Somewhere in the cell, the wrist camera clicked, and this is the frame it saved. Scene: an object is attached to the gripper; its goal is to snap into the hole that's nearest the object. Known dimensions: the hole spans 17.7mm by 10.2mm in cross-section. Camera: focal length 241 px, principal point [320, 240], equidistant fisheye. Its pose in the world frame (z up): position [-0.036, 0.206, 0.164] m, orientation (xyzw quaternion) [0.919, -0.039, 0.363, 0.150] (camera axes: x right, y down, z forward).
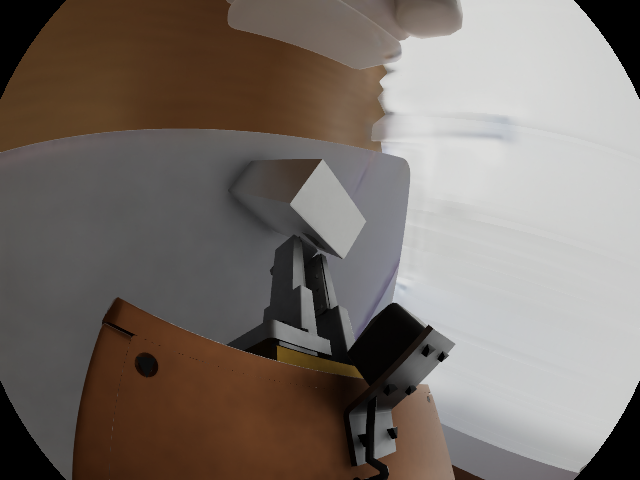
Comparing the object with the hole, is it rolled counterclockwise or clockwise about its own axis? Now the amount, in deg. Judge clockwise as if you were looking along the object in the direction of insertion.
9° counterclockwise
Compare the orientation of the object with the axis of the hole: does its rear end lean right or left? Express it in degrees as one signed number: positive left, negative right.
+9
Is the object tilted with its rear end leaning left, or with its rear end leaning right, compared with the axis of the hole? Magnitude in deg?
9° left
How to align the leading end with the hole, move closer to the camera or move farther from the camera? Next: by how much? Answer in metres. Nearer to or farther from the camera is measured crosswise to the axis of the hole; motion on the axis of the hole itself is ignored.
Hard to tell from this view: probably between 0.0090 m closer and 0.0040 m farther. I'd look again from closer, or from another side.
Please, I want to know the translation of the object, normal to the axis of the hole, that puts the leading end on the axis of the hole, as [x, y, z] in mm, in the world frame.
[1.8, -1.7, 0.0]
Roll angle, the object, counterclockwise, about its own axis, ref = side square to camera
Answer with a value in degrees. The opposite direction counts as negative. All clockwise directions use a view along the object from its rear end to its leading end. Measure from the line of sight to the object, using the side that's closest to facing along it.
-35
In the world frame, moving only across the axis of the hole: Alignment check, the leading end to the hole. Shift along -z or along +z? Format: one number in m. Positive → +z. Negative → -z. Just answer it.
0.0000
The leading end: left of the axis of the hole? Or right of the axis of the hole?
left
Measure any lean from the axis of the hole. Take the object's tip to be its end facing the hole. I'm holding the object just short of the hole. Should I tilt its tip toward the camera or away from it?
Away from the camera.
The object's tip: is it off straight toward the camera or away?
Toward, by 21°.
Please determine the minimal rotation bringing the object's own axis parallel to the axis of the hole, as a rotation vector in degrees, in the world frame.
[-16, 15, -8]
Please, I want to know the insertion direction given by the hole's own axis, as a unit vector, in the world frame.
[0.68, 0.74, 0.00]
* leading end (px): [309, 244]
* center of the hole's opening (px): [314, 241]
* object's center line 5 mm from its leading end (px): [303, 250]
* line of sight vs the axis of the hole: 78°
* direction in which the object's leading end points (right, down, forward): [0.66, -0.74, -0.14]
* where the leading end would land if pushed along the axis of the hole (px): [312, 239]
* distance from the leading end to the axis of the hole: 0.0025 m
